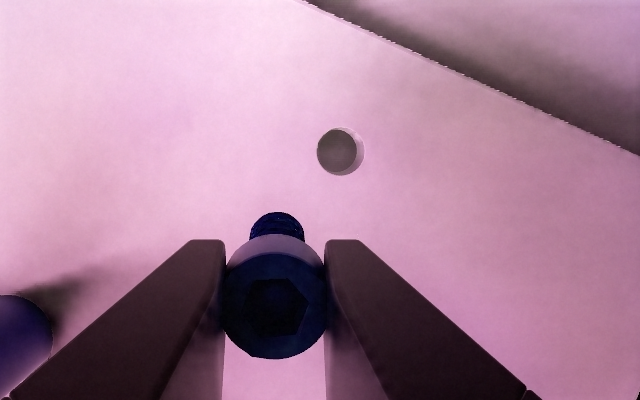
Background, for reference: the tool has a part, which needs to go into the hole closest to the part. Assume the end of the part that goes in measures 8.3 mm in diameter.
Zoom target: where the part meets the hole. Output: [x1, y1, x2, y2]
[140, 80, 460, 400]
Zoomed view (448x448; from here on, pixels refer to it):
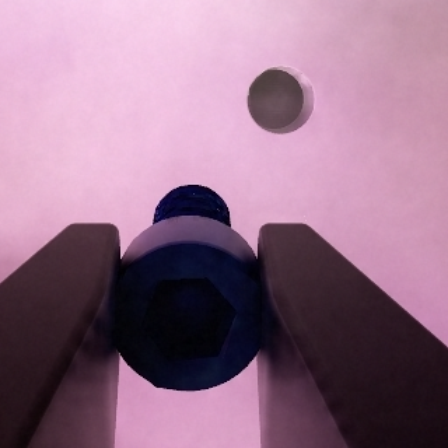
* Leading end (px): (192, 220)
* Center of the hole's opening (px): (281, 100)
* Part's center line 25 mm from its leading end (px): (186, 301)
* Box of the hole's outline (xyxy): [248, 66, 313, 133]
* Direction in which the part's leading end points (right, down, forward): [-0.04, -0.22, 0.97]
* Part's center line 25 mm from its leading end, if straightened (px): (187, 260)
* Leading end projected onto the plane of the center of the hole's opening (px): (195, 192)
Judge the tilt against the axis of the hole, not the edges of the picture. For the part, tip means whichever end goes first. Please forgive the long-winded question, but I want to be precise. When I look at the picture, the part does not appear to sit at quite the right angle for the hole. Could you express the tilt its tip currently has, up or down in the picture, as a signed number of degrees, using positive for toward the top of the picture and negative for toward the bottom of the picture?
+8°
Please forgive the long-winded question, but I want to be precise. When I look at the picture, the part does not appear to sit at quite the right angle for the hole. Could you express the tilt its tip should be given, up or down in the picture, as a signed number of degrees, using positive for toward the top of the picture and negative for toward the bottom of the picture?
-8°
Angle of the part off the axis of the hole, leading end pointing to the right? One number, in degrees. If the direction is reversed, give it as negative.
0
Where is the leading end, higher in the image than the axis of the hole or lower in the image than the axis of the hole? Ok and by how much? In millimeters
Lower, 12.7 mm
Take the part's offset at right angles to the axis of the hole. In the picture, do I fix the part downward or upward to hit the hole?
Fix it upward in the picture.
